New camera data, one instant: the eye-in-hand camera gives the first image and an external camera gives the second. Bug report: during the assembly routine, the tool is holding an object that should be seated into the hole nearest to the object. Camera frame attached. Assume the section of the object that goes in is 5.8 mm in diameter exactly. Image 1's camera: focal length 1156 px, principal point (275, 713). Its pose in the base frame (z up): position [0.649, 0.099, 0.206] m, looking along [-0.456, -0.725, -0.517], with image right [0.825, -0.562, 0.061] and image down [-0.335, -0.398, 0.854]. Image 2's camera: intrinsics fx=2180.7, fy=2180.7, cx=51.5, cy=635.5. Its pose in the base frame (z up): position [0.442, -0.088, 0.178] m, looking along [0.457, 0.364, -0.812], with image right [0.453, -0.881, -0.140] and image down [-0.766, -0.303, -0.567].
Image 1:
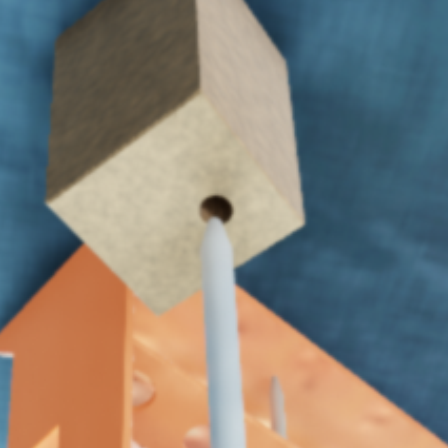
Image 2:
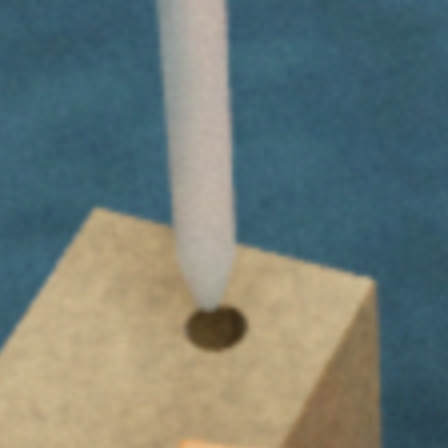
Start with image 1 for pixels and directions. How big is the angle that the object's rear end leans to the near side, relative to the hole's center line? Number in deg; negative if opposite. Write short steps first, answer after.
If it were straight, the object would be seen about 36° from end-on
It's seen about 40° from end-on
Its rear end leans 40 - 36 = 4° to the far side, so its leading end points to the near side
Answer: -4
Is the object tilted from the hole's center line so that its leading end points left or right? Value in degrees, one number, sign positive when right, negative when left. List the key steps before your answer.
Leading end at (214, 223)
30 mm back along its center line: (222, 345)
If it were straight, that would be at (220, 335)
The difference has a component of 0.8 px right
At about 5.85 px/mm, that's 0.8 / 5.85 = 0.1 mm
Its rear end leans asin(0.1 / 30) = 0° that way
Answer: 0
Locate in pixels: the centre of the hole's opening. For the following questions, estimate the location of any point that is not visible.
(215, 210)
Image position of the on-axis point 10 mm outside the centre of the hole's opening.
(217, 245)
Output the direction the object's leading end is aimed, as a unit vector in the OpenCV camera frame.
[-0.07, -0.89, 0.45]
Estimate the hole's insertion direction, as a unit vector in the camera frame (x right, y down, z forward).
[-0.06, -0.85, 0.52]
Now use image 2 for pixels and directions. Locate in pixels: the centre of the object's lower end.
(208, 300)
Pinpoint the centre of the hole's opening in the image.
(216, 327)
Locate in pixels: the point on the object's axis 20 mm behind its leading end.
(200, 159)
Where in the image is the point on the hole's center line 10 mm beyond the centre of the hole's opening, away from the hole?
(207, 257)
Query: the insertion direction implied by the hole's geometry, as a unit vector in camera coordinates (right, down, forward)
[0.14, 0.57, 0.81]
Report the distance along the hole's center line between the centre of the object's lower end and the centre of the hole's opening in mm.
4.0 mm
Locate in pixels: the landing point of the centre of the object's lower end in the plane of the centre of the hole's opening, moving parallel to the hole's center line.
(211, 327)
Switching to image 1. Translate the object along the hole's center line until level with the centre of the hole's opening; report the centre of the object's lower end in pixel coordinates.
(213, 209)
